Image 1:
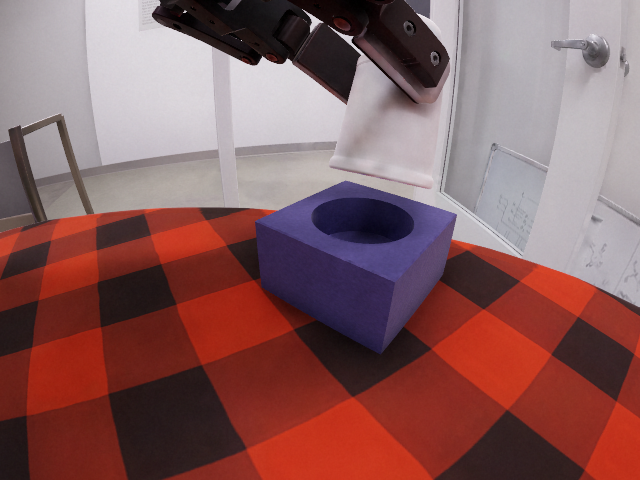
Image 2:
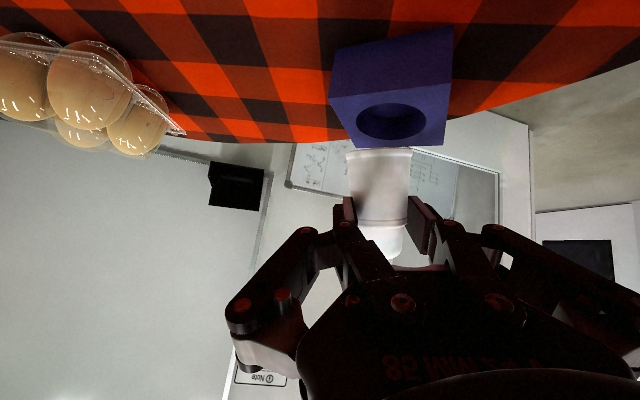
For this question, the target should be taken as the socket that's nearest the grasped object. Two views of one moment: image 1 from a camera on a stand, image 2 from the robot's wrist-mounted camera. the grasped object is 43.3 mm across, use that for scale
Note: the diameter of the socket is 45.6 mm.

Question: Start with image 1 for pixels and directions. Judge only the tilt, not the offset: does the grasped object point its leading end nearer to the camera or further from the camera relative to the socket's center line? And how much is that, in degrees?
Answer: 19 degrees nearer
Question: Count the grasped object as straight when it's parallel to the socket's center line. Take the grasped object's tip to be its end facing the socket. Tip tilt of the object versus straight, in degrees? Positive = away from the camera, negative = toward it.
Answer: -19°
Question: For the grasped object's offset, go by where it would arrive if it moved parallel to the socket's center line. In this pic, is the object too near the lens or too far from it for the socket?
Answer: Too near
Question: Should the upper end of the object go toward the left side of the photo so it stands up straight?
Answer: Yes
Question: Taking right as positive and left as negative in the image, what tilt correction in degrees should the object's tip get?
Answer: 7°
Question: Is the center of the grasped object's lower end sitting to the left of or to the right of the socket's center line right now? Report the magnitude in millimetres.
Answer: 6 mm right
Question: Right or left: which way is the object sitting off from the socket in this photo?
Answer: right
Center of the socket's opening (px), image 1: (362, 217)
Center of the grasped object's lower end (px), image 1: (380, 178)
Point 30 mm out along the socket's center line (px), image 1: (367, 150)
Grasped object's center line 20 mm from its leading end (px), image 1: (389, 130)
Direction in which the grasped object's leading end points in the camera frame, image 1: [-0.19, 0.96, 0.21]
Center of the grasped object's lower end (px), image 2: (378, 151)
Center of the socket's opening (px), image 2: (389, 123)
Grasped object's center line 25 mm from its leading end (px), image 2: (378, 188)
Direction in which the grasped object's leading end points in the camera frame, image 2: [-0.03, -1.00, -0.08]
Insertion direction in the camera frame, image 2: [0.15, -0.96, 0.21]
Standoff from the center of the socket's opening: 19 mm
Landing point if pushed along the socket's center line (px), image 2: (381, 125)
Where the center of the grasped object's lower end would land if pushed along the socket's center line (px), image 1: (376, 220)
